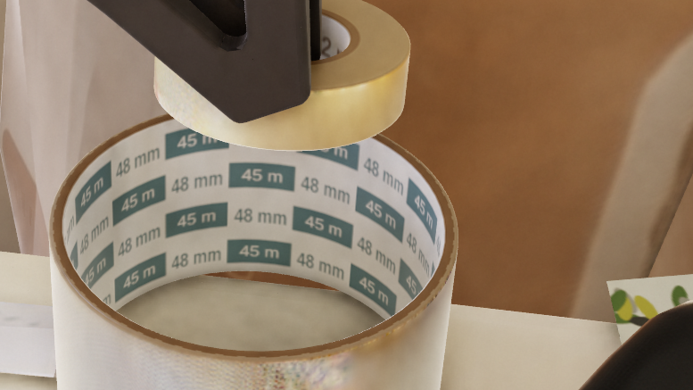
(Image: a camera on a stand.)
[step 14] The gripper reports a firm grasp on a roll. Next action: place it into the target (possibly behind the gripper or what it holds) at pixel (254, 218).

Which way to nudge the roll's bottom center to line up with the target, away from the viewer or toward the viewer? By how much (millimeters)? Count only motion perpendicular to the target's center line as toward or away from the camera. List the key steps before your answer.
Bottom at (279, 92), target at (254, 218)
Gap along the axis ≈ 30.6 mm
Pushed straight in, it lands at (273, 219)
Its miss has a component of 0.3 px away from the viewer
Scale that way ≈ 3.16 px/mm
Offset = 0.3 / 3.16 = 0.1 mm
Answer: toward, 0.1 mm
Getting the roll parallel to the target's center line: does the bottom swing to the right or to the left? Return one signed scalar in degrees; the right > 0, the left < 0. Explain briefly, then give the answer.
Bottom at (279, 92)
10 mm back along its center line: (282, 44)
If it were straight, that would be at (281, 47)
The difference has a component of 1.4 px to the right
At about 5.4 px/mm, that's 1.4 / 5.4 = 0.3 mm
Its top leans asin(0.3 / 10) = 2° that way, so its bottom points to the left
Answer: +2
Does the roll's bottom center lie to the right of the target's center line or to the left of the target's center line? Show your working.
Bottom at (279, 92), target at (254, 218)
Gap along the axis ≈ 30.6 mm
Pushed straight in, it lands at (273, 219)
Its miss has a component of 19.6 px to the right
Scale that way ≈ 5.03 px/mm
Offset = 19.6 / 5.03 = 3.9 mm
Answer: right
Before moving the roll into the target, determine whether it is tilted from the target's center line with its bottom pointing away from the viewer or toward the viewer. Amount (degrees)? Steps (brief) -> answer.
If it were straight, the roll would be seen about 55° from end-on
It's seen about 64° from end-on
Its top leans 64 - 55 = 9° away from the viewer, so its bottom points toward the viewer
Answer: toward, 9°
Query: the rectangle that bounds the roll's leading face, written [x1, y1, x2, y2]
[153, 39, 403, 152]
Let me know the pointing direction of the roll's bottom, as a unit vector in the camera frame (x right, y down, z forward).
[-0.06, 0.88, 0.47]
